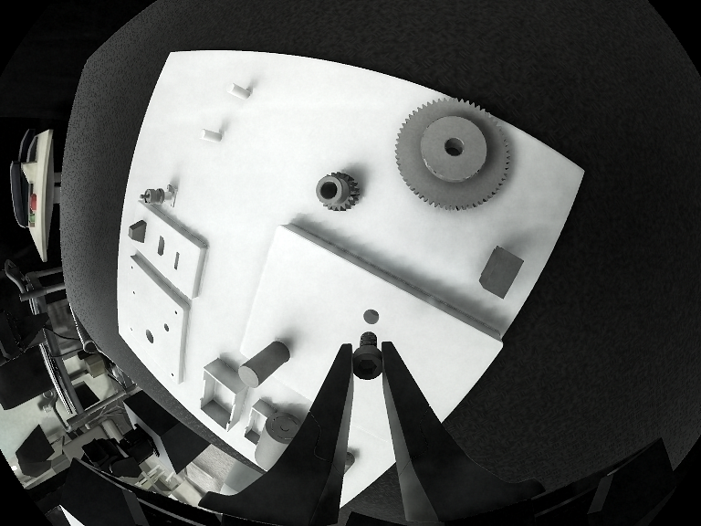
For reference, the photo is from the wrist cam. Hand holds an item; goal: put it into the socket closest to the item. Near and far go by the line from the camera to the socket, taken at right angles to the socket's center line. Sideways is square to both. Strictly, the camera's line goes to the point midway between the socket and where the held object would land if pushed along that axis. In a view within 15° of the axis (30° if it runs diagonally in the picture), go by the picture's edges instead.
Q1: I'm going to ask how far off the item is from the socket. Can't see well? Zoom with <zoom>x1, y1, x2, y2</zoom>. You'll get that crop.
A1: <zoom>320, 290, 420, 390</zoom>
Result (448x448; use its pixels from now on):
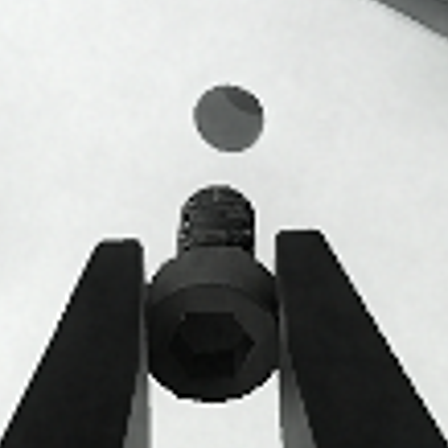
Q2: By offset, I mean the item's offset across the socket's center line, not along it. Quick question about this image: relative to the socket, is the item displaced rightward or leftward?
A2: It's displaced rightward.
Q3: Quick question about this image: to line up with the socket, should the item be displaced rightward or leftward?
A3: It should be displaced leftward.
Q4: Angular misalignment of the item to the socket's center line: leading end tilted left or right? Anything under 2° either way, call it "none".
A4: left
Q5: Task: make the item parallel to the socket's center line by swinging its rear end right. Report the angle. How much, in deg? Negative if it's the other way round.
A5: -11
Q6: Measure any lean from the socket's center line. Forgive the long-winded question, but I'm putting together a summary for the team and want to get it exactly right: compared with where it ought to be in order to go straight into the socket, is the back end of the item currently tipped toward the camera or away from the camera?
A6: Toward
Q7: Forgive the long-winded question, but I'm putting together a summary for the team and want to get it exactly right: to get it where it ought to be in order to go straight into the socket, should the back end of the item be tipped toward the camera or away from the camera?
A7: Away
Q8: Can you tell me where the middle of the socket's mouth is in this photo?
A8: (229, 118)
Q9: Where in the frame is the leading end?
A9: (217, 217)
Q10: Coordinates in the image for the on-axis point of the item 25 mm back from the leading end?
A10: (212, 327)
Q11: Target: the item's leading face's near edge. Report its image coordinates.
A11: (235, 187)
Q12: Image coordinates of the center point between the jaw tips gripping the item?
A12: (197, 266)
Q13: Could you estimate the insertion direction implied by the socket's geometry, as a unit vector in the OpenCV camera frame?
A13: [0.31, -0.17, 0.94]
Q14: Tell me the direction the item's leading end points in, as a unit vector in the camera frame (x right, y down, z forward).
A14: [0.08, -0.14, 0.99]
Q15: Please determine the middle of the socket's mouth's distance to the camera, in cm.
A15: 15.6 cm
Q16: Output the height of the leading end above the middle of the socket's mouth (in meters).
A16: 0.0224 m
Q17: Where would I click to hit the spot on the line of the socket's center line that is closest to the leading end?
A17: (180, 189)
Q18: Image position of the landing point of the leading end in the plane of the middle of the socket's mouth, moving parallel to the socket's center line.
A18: (261, 142)
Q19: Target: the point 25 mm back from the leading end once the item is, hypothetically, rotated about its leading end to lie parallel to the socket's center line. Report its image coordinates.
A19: (149, 330)
